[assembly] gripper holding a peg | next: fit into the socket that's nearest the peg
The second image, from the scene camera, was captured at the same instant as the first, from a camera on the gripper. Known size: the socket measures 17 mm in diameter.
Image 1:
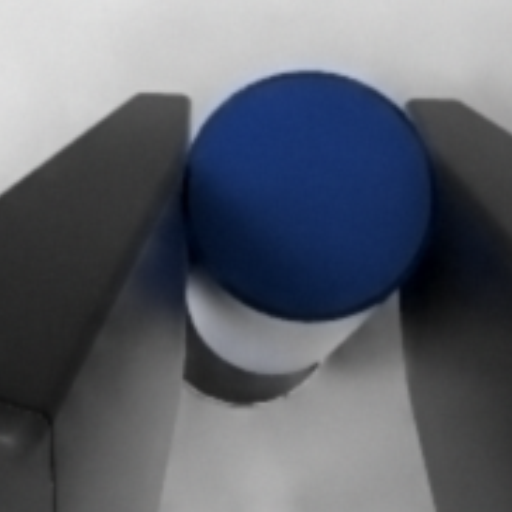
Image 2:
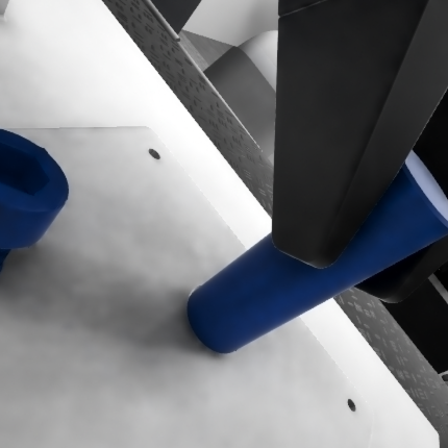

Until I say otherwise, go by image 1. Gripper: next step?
Swing the peg's back end 2° left and 4° toward the bottom of the picture, pivoting on its leading end. Move the peg 3 mm left and 2 mm toward the bottom of the picture. Then slide it straight in.
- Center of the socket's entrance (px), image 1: (244, 315)
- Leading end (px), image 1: (272, 289)
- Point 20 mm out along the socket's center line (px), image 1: (240, 307)
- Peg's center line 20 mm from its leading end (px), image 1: (284, 259)
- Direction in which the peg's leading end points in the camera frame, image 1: [-0.04, 0.39, 0.92]
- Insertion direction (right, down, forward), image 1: [0.00, 0.32, 0.95]
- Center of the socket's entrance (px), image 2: (218, 317)
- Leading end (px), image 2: (215, 320)
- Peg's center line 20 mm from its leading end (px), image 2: (280, 277)
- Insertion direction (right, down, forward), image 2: [-0.67, 0.50, 0.55]
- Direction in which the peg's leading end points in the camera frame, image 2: [-0.65, 0.45, 0.61]
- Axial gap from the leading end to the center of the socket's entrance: 2 mm
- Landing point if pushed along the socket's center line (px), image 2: (210, 323)
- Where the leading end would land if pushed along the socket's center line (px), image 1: (272, 290)
